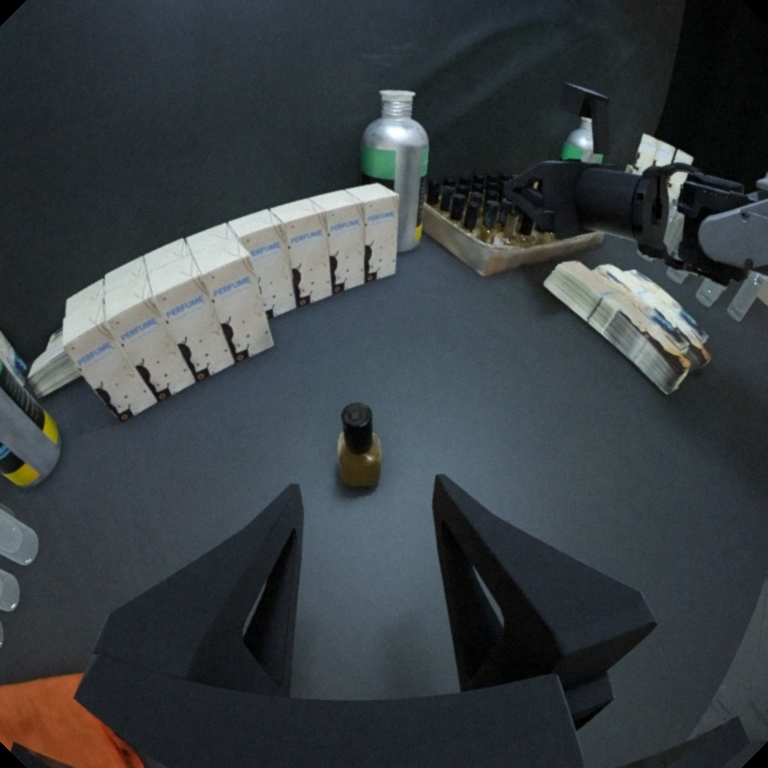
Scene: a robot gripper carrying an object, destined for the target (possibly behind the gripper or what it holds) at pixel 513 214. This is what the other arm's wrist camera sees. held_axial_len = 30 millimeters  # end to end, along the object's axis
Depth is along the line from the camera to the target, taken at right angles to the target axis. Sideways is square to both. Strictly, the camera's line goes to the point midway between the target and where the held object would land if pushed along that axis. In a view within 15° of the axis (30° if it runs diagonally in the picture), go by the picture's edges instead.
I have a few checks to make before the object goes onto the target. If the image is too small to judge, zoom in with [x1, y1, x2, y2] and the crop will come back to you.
[470, 150, 570, 250]
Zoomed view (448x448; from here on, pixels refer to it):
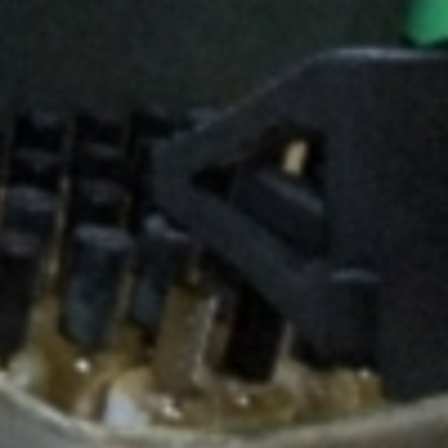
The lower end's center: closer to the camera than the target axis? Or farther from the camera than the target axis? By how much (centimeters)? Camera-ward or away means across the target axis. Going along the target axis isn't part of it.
Hard to tell from this view: somewhere between 0.0 cm and 1.3 cm farther. I'd look again from closer, or from another side.
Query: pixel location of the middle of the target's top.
[193, 289]
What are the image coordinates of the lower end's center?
[193, 227]
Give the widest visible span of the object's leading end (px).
65
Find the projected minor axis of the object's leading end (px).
23
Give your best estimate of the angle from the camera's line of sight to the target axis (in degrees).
68.9
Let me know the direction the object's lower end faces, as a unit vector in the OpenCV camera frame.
[-0.01, 0.60, 0.80]
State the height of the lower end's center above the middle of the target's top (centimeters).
1.5
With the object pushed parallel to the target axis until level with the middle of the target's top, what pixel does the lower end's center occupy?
[180, 282]
